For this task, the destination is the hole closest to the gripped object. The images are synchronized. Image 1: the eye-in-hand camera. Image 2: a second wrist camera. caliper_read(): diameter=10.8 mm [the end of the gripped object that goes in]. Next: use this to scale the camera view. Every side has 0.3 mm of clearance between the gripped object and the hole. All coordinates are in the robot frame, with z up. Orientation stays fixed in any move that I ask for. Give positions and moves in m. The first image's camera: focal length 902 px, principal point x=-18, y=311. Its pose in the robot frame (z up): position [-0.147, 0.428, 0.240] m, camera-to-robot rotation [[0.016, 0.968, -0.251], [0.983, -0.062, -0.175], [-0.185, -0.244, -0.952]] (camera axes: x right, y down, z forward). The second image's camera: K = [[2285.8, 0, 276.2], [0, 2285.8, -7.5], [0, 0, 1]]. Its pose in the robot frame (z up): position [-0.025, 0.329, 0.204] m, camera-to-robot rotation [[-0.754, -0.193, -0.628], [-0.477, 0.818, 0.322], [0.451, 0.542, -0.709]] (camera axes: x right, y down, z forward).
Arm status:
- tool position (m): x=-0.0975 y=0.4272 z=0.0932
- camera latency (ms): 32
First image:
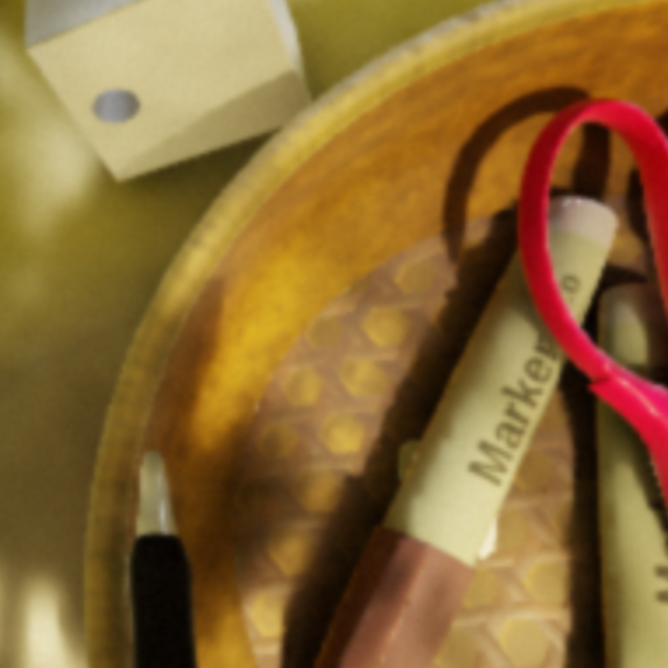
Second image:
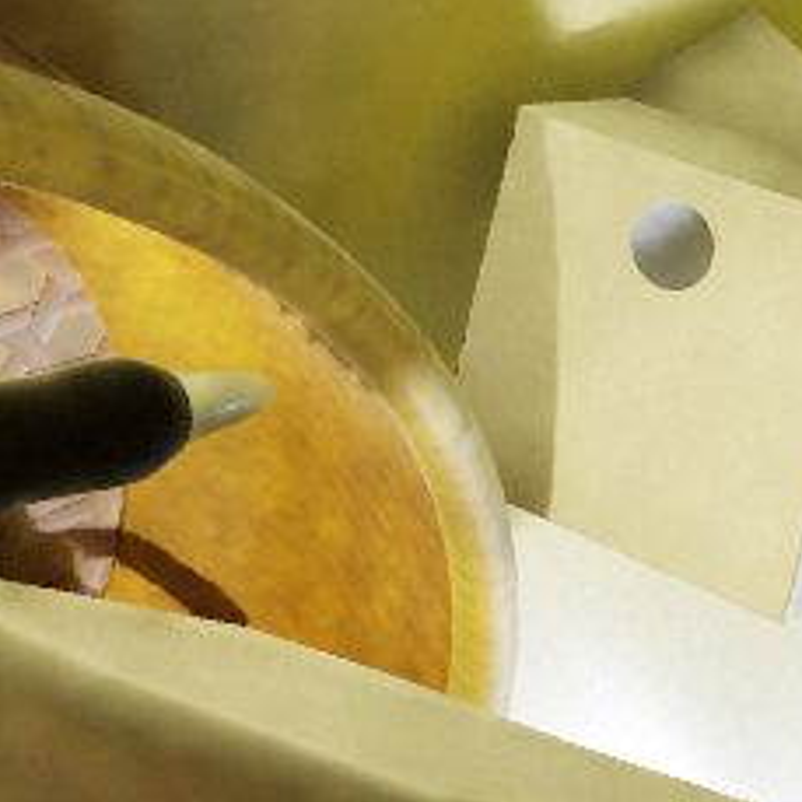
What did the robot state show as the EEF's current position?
x=-0.0975 y=0.4272 z=0.0932

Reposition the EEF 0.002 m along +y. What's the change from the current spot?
x=0.0000 y=0.0020 z=0.0000
